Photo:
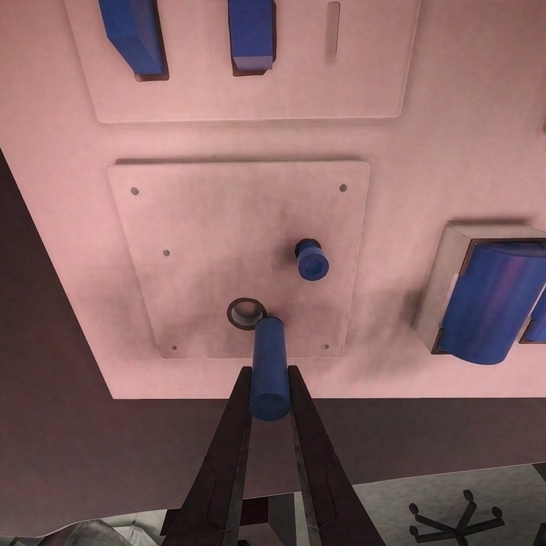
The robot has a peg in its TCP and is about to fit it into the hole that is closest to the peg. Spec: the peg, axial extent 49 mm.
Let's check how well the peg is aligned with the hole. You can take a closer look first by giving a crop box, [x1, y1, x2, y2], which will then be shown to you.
[180, 220, 370, 410]
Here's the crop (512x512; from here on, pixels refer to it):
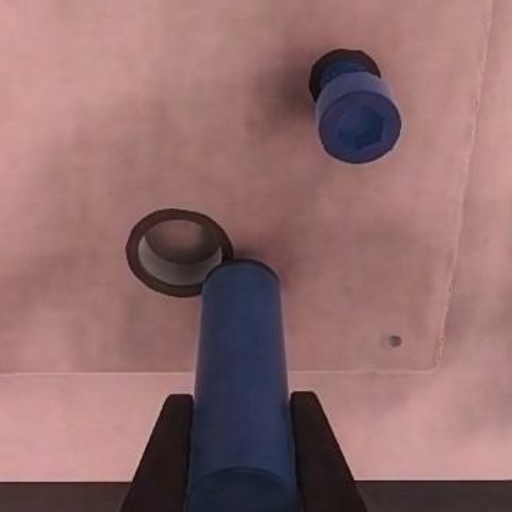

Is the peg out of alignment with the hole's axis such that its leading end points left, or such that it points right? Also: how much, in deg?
Left, 1 degree

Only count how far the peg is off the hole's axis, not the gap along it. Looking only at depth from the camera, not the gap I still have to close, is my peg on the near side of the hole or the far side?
It's on the far side.

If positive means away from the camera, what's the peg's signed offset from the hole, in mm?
+5.4 mm

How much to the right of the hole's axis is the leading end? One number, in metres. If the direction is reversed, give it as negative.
+0.0132

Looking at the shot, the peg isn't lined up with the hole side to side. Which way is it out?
Right

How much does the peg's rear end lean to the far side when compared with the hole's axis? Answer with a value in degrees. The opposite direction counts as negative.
-1
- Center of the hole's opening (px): (180, 254)
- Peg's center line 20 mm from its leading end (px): (241, 358)
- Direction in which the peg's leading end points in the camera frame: [-0.01, -0.44, 0.90]
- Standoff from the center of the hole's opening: 0.0025 m
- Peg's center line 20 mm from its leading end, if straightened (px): (239, 360)
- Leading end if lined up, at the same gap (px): (178, 262)
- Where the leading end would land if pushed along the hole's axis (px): (241, 281)
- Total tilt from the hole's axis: 2 degrees
